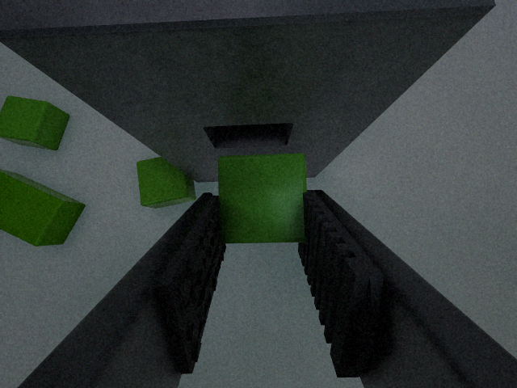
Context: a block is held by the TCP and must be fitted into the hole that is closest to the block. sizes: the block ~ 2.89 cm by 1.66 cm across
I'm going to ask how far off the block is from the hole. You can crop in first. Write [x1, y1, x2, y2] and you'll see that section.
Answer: [100, 50, 330, 280]
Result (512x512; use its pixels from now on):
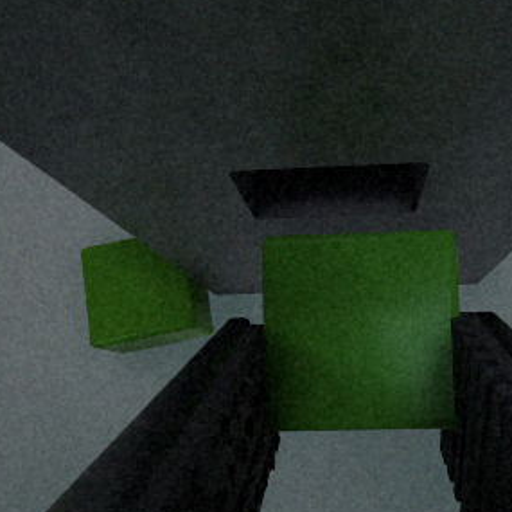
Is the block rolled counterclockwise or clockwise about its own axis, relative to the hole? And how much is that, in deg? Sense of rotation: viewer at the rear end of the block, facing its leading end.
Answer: Counterclockwise, 1.7°
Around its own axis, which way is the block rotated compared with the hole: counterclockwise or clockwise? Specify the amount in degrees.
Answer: Counterclockwise, 1.7°
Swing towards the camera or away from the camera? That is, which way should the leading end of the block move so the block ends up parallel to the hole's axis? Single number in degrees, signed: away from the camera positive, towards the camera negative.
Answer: 6.3
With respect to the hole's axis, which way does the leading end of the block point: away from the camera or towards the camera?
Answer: Towards
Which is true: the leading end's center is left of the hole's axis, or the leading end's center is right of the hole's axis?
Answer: Right
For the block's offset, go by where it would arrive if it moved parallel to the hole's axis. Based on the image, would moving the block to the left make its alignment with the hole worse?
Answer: No
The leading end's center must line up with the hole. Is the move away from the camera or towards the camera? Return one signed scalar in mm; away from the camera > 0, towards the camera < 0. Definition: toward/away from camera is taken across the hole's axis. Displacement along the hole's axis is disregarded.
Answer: -1.5
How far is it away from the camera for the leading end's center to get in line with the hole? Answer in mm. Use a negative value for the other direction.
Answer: -1.5
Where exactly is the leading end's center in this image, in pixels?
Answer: (359, 244)
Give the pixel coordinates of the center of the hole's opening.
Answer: (332, 194)
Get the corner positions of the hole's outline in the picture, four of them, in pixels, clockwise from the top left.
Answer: (227, 171), (431, 161), (415, 212), (255, 219)
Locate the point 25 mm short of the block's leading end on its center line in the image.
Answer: (363, 397)
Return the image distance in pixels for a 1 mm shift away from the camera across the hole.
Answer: 2.8
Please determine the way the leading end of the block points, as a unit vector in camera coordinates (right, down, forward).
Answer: [-0.02, -1.00, 0.07]
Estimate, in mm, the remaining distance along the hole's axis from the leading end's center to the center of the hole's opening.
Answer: 8.1 mm
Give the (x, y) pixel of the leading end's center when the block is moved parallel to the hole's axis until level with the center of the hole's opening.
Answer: (357, 197)
